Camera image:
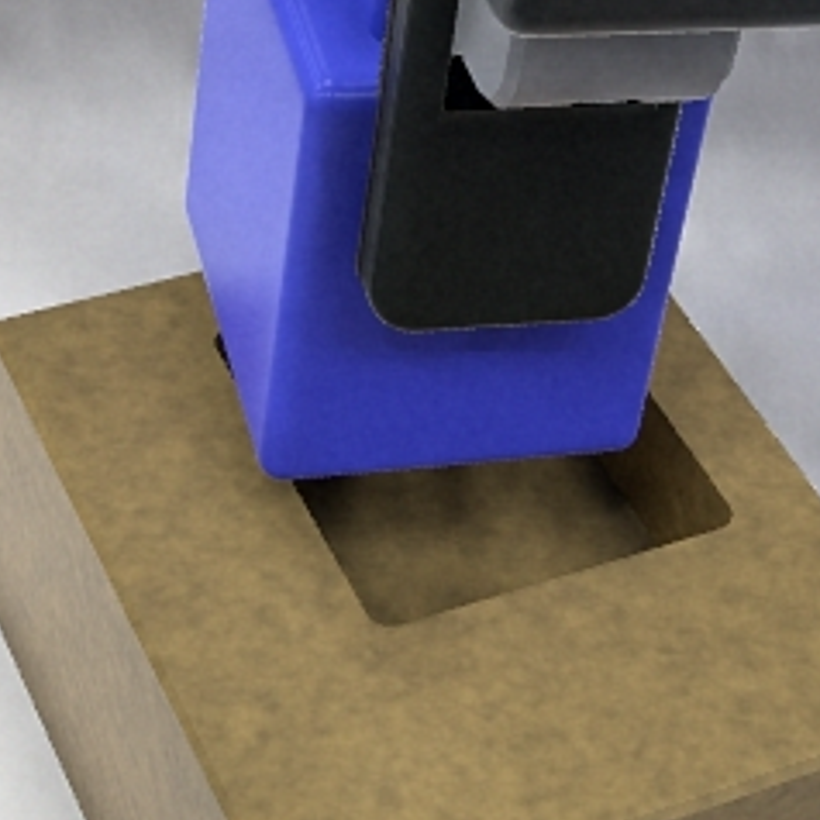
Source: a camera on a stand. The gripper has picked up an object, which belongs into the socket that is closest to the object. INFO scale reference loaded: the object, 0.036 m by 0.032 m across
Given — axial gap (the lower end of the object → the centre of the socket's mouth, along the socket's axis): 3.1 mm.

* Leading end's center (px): (402, 330)
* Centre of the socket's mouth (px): (468, 425)
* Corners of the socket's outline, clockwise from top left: (207, 332), (547, 247), (741, 522), (376, 632)
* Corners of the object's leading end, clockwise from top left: (180, 209), (524, 189), (639, 458), (261, 492)
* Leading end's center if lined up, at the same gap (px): (471, 398)
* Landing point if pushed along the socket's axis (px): (400, 356)
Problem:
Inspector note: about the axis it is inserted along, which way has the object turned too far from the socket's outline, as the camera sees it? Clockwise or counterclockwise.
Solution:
clockwise
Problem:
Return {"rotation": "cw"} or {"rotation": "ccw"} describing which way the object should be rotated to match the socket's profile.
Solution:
{"rotation": "ccw"}
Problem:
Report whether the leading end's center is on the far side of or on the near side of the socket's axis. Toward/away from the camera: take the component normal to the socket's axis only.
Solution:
Far side
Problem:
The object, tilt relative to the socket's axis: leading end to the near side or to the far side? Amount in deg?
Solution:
Near side, 2.0°
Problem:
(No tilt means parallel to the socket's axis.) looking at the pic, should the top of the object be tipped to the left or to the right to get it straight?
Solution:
left
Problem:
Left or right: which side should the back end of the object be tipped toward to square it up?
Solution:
Left
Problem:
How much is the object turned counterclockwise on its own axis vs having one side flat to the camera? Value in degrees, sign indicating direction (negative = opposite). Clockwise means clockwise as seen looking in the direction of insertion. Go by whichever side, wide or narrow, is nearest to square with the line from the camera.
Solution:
+19.6
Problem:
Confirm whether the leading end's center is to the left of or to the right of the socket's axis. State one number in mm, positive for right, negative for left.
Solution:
-6.3
